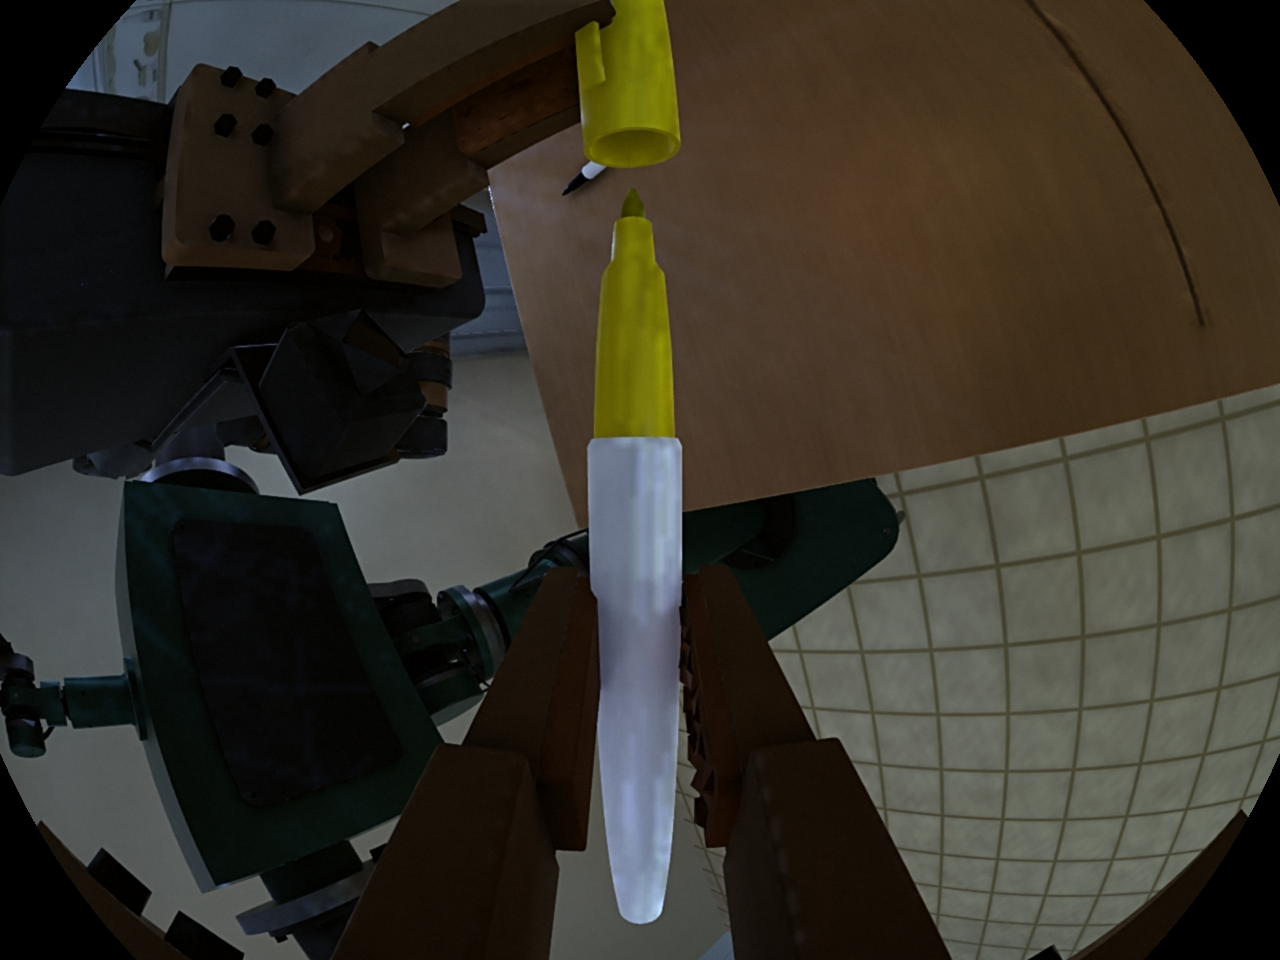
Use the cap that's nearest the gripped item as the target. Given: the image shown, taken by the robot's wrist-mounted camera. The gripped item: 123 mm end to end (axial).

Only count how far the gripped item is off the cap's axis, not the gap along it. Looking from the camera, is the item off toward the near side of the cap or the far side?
Far side
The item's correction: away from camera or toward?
Toward the camera.
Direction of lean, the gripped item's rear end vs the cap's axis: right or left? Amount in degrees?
Left, 3.3°
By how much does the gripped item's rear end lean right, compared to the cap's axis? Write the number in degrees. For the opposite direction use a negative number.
-3.3
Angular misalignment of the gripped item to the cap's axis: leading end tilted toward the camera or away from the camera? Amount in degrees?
Away, 10.5°
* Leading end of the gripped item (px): [632, 190]
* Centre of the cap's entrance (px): [632, 149]
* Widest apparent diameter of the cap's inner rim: 85 px
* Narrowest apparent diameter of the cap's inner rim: 35 px
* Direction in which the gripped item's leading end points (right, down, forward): [-0.01, -1.00, -0.04]
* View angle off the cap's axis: 63.2°
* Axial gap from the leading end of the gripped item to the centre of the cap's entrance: 4.8 mm
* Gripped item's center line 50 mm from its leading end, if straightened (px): [656, 530]
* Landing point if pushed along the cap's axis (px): [630, 161]
